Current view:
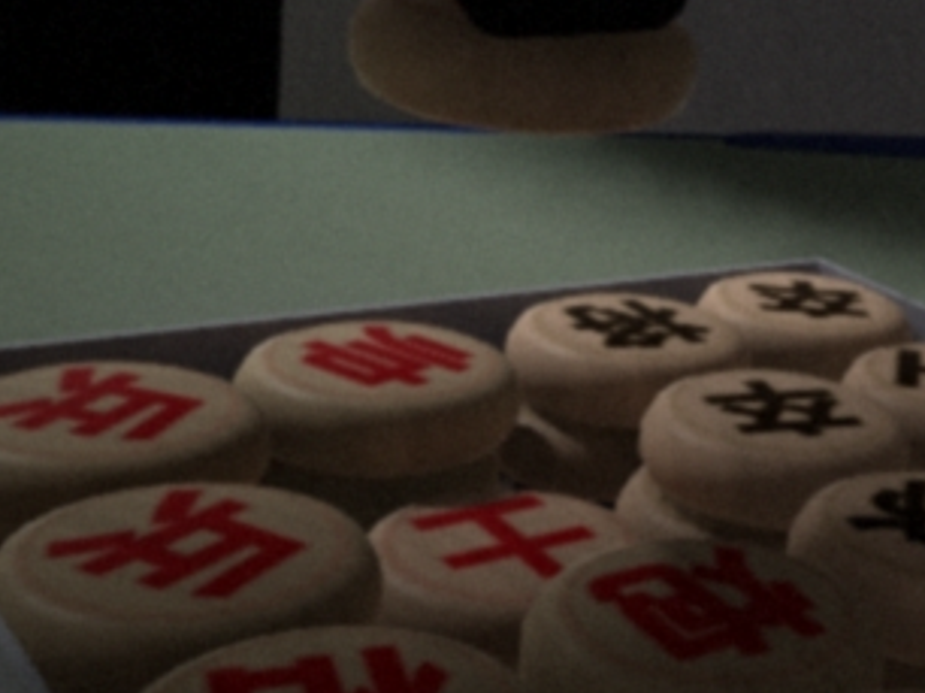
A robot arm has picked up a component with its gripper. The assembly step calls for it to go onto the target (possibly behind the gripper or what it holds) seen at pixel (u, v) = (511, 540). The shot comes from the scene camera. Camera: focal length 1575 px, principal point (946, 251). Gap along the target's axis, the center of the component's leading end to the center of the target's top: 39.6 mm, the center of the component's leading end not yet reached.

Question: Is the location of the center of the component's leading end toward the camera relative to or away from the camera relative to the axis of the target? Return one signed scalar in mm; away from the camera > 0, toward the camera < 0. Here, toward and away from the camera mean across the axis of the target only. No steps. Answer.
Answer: -2
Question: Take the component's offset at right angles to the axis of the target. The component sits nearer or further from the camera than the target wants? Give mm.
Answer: Nearer, 2 mm.
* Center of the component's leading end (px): (524, 103)
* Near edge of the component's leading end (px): (520, 140)
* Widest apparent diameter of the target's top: 292 px
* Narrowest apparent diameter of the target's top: 128 px
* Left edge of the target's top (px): (361, 535)
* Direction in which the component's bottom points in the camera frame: [-0.14, 0.95, 0.27]
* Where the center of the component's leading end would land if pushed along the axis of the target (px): (490, 551)
